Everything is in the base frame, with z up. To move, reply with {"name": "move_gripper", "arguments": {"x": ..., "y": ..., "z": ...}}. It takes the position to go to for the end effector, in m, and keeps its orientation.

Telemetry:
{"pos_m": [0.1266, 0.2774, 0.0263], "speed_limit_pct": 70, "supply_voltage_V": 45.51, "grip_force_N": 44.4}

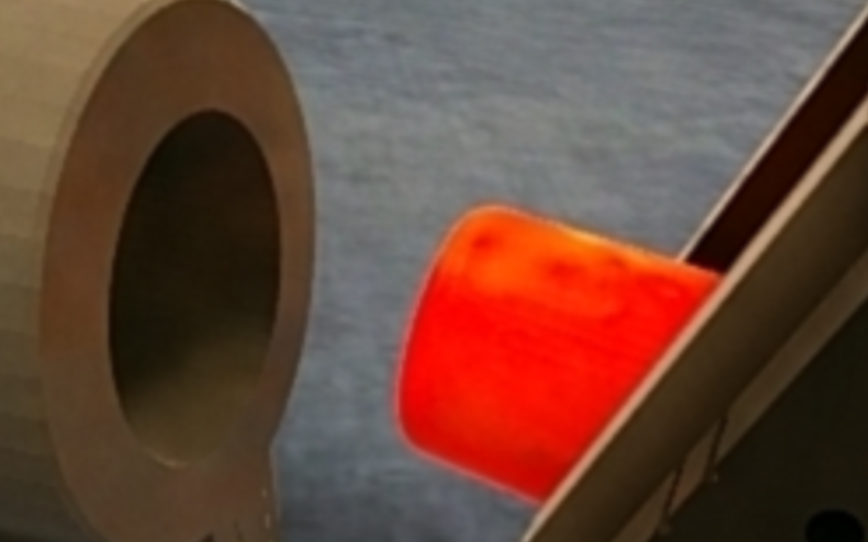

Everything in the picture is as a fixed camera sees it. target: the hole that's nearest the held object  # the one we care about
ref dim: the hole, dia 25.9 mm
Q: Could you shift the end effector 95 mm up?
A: {"name": "move_gripper", "arguments": {"x": 0.1266, "y": 0.2774, "z": 0.1213}}
